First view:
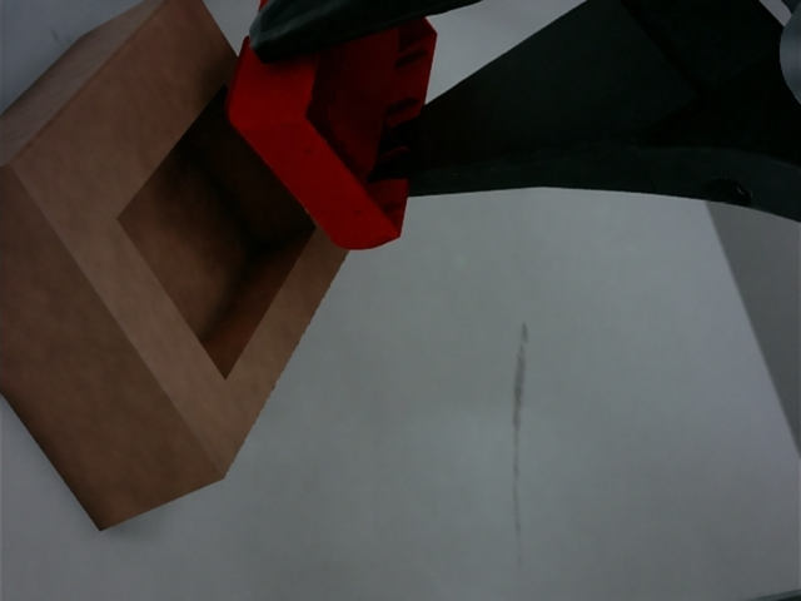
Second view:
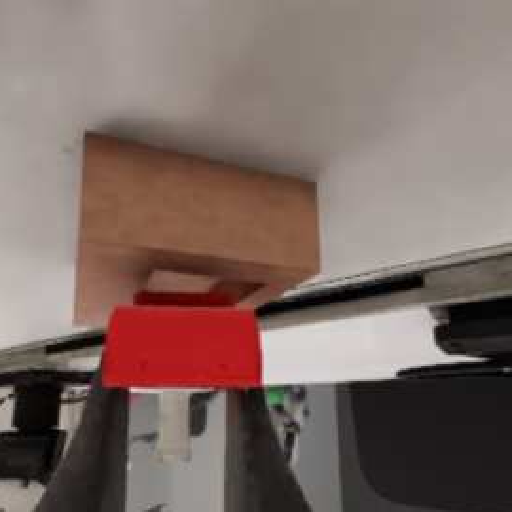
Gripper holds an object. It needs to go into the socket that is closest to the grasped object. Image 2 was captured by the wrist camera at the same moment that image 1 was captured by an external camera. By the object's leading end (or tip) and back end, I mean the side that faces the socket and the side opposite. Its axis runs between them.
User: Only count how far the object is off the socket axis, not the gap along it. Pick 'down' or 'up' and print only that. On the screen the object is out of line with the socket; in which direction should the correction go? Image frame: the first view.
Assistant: down
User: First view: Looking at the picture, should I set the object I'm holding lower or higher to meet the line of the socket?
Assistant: lower
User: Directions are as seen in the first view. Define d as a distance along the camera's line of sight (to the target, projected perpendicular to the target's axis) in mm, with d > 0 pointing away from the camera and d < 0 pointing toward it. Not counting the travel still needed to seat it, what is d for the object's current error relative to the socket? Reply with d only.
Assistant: 24.1
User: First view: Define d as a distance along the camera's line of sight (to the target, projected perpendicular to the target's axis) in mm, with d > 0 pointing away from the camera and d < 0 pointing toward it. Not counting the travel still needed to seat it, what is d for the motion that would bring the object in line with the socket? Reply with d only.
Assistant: -24.1
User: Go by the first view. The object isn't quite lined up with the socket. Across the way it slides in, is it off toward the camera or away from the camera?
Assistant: away
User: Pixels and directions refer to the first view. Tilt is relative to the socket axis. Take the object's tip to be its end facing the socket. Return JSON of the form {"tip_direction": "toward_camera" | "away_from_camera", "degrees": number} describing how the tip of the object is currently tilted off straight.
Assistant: {"tip_direction": "away_from_camera", "degrees": 3}
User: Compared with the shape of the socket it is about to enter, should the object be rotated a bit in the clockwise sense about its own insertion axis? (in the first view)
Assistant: Yes
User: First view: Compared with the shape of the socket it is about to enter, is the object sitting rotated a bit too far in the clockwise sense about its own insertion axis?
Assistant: No
